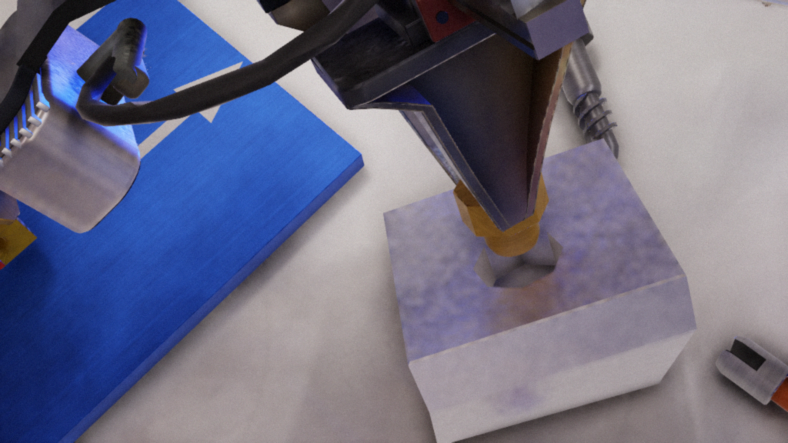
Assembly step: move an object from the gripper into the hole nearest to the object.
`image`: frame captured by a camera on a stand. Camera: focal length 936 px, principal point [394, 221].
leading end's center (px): [514, 242]
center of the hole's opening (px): [517, 258]
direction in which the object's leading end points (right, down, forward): [0.30, 0.79, 0.54]
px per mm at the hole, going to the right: 3.6

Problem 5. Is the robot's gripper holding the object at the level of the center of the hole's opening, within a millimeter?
yes
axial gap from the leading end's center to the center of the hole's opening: 0 mm
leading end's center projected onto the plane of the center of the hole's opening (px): [515, 243]

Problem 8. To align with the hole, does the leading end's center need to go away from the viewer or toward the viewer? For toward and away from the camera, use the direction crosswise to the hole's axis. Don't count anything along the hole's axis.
toward

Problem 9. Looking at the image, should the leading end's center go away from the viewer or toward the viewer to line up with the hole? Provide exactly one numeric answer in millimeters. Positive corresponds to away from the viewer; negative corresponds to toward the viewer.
-7
